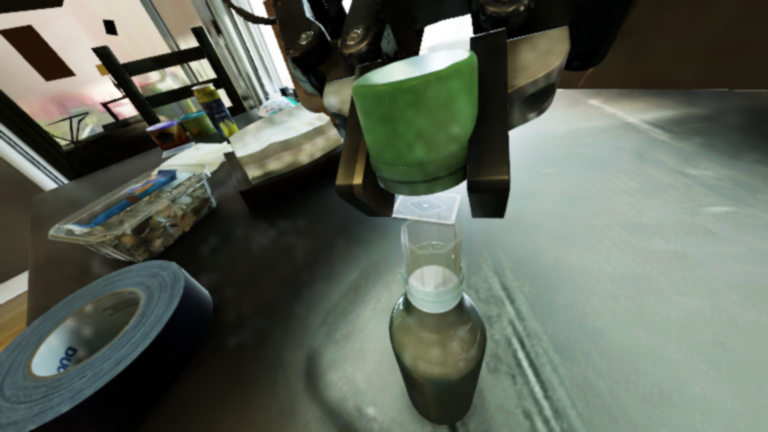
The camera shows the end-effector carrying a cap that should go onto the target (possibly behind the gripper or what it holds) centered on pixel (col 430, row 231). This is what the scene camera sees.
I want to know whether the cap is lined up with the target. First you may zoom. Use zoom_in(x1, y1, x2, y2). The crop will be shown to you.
zoom_in(260, 30, 560, 330)
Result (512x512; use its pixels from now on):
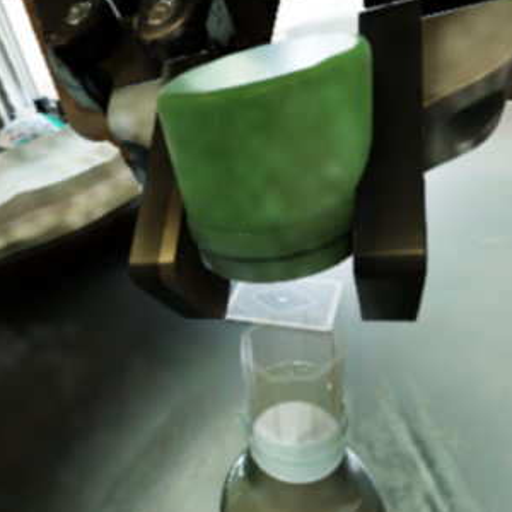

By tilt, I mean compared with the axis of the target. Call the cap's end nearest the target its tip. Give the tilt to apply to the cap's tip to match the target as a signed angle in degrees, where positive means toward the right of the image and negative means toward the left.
-4.0°

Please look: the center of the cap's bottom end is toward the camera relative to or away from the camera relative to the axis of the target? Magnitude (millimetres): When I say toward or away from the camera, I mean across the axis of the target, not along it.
Toward, 3.6 mm

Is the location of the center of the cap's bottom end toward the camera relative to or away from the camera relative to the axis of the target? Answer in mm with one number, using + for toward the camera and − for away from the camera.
3.6

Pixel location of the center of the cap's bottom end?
(281, 234)

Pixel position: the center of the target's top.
(291, 343)

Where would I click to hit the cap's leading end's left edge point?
(201, 247)

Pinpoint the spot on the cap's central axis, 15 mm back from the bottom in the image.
(265, 131)

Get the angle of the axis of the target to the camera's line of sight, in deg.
45.8°

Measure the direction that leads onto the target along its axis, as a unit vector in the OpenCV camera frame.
[0.17, 0.76, 0.63]

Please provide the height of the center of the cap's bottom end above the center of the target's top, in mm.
26.1 mm

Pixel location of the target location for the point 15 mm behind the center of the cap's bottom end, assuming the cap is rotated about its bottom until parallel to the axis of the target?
(274, 130)

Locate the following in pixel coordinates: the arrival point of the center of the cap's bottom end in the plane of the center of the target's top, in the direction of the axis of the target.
(289, 356)
